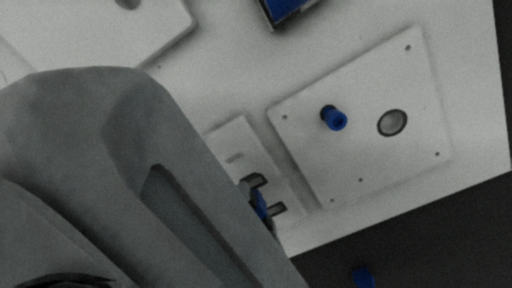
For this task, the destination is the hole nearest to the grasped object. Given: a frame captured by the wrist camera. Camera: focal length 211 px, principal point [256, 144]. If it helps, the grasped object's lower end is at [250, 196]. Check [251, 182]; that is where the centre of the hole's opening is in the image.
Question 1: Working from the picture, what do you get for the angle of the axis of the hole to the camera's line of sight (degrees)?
35
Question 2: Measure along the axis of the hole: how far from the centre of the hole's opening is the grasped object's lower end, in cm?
1.30 cm
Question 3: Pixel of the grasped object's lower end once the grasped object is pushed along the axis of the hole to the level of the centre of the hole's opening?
[251, 186]
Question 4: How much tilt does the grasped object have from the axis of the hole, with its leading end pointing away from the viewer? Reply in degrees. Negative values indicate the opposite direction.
+7
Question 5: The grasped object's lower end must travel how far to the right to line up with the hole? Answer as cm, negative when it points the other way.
+0.05
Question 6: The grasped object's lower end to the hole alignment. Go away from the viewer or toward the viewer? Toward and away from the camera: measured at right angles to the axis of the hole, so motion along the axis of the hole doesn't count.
Toward
